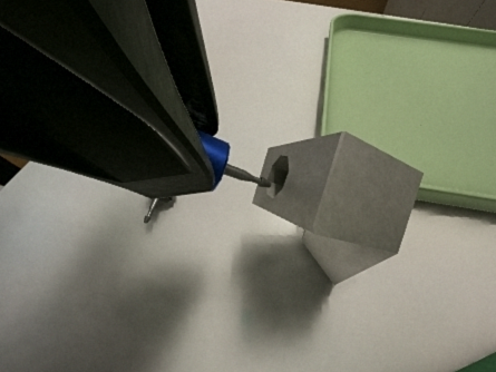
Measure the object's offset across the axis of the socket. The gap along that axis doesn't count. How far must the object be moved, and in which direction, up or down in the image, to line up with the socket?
4.0 mm up

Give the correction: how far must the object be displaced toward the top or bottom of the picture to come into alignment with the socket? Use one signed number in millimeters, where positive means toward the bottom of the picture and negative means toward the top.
-4.0 mm

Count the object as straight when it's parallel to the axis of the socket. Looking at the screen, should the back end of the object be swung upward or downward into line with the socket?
downward
